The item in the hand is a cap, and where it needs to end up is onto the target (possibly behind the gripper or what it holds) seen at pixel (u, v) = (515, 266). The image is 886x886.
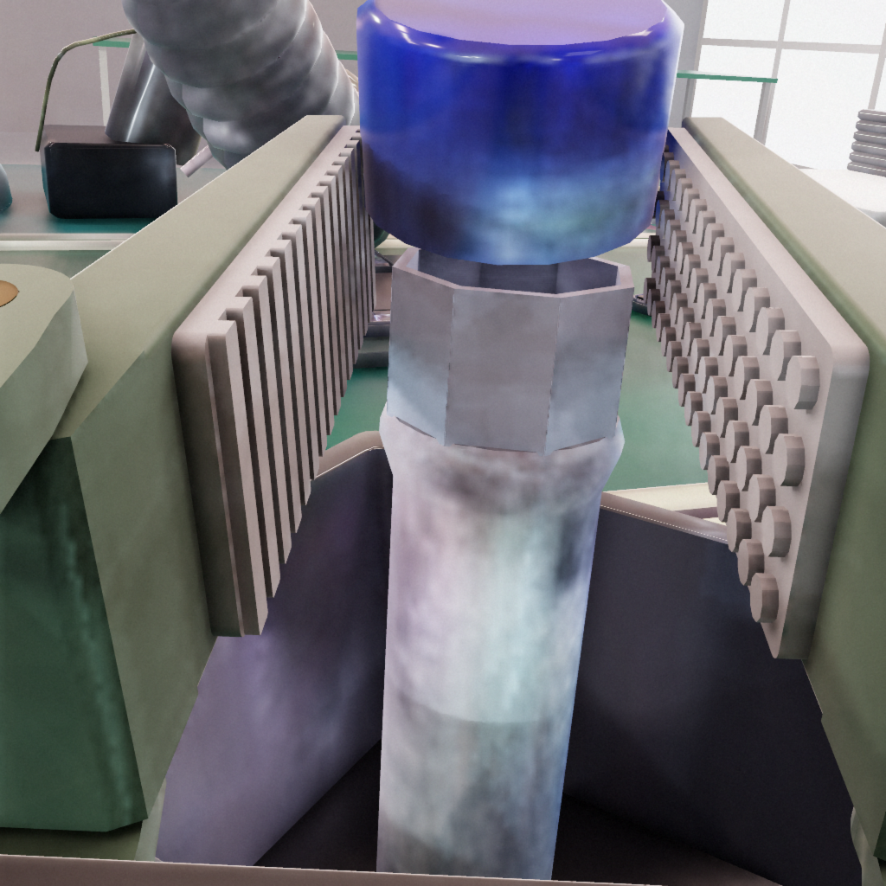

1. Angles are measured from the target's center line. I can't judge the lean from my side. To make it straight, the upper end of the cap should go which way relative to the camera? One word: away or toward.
away

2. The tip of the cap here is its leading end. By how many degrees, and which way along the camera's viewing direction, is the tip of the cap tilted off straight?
16° away from the camera

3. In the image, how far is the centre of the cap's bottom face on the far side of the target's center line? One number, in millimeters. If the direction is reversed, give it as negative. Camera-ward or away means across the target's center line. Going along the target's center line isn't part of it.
4.9

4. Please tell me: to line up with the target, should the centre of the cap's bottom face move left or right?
Right

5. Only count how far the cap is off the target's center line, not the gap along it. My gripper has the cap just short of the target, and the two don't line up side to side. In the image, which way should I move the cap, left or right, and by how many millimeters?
Right, 1.5 mm
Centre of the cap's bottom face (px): [508, 195]
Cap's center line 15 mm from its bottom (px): [515, 65]
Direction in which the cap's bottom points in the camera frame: [-0.02, 0.78, 0.62]
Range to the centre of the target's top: 11.7 cm
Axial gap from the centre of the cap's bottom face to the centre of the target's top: 7.2 mm
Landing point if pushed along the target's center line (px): [503, 256]
